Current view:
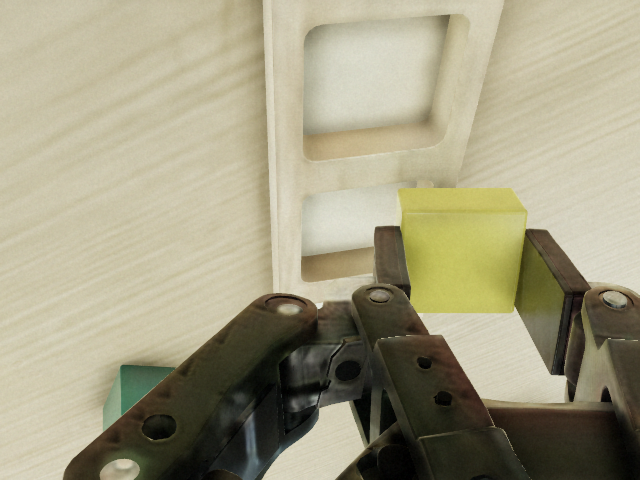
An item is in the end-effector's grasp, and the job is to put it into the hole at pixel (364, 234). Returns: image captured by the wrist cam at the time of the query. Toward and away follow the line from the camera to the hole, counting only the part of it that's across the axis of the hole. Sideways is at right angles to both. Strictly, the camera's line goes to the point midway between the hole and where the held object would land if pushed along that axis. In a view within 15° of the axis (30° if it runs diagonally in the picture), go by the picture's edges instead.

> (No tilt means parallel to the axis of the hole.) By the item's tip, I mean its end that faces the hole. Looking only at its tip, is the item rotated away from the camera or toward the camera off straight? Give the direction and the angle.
Away from the camera, 25°
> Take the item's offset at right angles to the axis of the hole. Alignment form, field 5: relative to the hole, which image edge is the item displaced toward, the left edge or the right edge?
Right edge
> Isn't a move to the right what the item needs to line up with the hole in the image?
No
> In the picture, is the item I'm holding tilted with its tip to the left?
No
